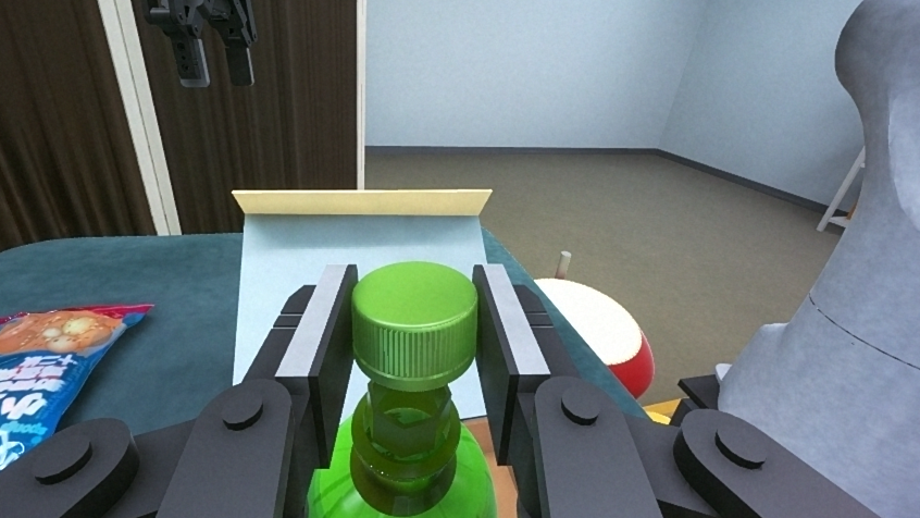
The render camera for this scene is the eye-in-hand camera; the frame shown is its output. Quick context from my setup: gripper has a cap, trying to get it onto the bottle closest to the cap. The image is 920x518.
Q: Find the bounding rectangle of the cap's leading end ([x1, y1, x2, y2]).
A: [353, 308, 476, 391]
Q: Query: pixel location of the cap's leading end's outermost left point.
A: (354, 342)
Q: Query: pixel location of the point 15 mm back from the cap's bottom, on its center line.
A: (415, 291)
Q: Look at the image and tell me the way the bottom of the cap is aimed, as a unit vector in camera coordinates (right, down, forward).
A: [-0.01, 0.94, 0.34]
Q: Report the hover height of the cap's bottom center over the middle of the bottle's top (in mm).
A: 24.2 mm
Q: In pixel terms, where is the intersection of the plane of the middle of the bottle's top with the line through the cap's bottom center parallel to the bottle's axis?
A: (409, 410)
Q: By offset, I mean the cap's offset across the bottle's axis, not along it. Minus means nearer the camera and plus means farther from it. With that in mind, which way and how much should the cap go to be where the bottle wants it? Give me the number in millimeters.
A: +6.8 mm
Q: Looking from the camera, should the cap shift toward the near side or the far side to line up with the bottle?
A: Far side
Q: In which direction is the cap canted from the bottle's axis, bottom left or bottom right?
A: right
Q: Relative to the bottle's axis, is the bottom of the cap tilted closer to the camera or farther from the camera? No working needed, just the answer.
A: closer
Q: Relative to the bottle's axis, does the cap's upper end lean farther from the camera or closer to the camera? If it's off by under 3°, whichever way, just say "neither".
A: farther
